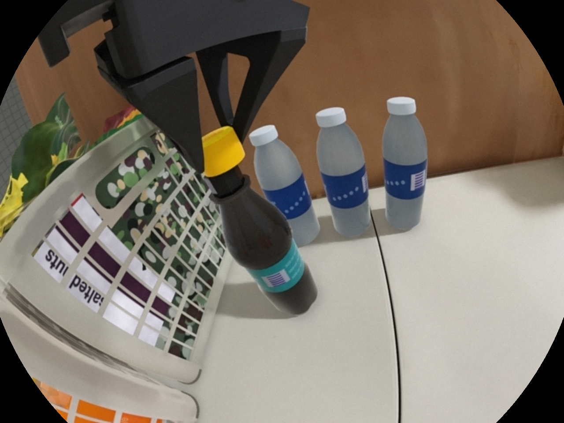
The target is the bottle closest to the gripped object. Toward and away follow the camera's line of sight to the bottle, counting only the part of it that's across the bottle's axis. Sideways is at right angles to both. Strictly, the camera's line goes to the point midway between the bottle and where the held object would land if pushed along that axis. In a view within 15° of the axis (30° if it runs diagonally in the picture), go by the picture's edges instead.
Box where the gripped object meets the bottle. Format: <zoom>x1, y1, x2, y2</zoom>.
<zoom>170, 120, 270, 220</zoom>
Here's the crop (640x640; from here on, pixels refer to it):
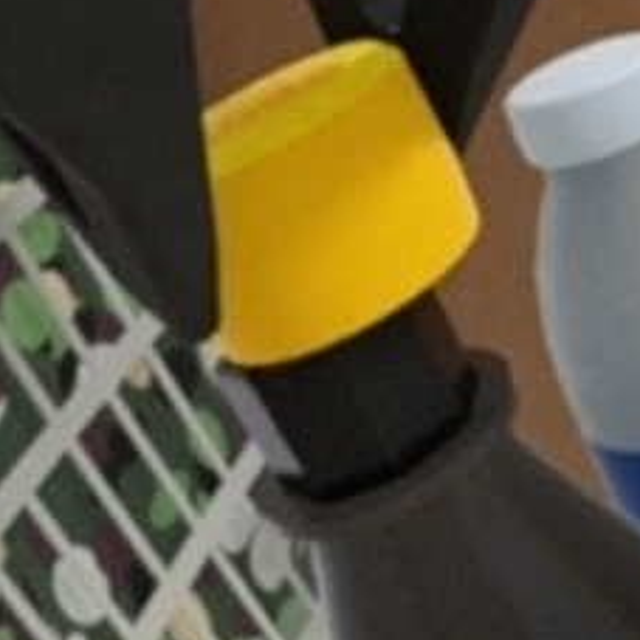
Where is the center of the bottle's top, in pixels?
(313, 313)
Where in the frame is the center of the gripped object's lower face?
(347, 278)
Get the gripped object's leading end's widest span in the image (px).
288 px
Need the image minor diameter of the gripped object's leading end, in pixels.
92 px
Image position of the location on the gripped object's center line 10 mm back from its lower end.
(300, 190)
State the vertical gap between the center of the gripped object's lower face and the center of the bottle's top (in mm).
2.5 mm
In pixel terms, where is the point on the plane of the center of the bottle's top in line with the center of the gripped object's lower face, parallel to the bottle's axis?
(359, 299)
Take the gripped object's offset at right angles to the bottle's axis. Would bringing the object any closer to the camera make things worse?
Yes
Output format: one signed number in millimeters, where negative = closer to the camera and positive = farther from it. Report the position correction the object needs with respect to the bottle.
3.2
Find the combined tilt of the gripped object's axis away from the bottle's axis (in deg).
1°
